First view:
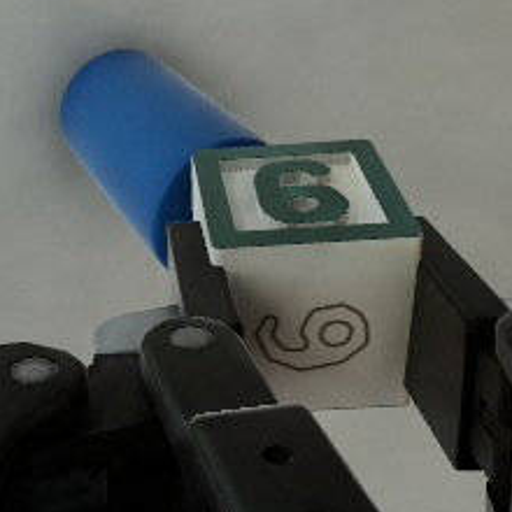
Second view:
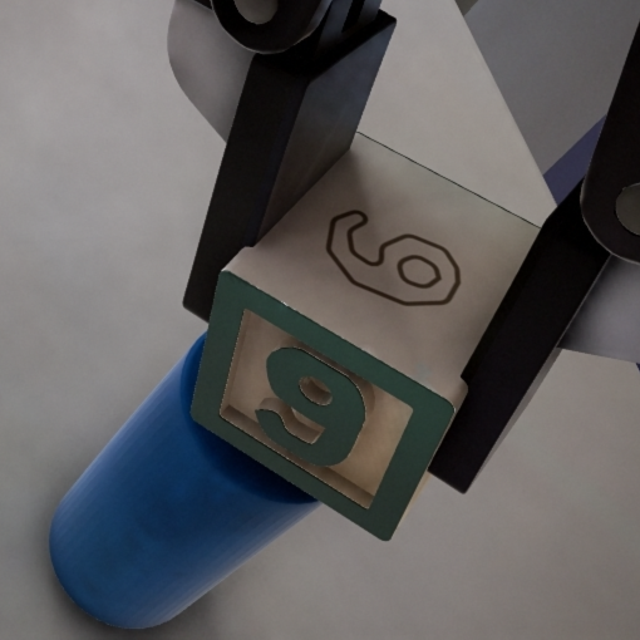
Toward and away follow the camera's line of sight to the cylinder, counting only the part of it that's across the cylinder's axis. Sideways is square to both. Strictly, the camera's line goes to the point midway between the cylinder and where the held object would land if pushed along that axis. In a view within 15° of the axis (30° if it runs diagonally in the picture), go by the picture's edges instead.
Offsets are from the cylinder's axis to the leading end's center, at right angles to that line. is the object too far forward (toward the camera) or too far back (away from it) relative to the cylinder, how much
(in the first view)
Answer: too far back, 2.7 mm
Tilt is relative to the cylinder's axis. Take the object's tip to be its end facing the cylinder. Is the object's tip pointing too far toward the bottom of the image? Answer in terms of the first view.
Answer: No
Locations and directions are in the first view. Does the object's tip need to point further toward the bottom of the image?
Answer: Yes
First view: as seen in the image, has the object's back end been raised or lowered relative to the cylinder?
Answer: it's been lowered.
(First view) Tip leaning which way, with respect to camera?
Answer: Away from the camera.
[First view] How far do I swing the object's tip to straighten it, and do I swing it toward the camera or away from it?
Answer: 8°, toward the camera
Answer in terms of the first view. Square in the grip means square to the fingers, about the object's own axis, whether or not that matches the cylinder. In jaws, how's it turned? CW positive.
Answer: -2°
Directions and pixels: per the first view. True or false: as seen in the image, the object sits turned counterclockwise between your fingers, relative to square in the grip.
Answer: True
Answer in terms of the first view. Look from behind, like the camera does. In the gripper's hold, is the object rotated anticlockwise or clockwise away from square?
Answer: It's rotated anticlockwise by 2 degrees.
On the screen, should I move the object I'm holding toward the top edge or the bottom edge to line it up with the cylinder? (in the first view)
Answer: bottom
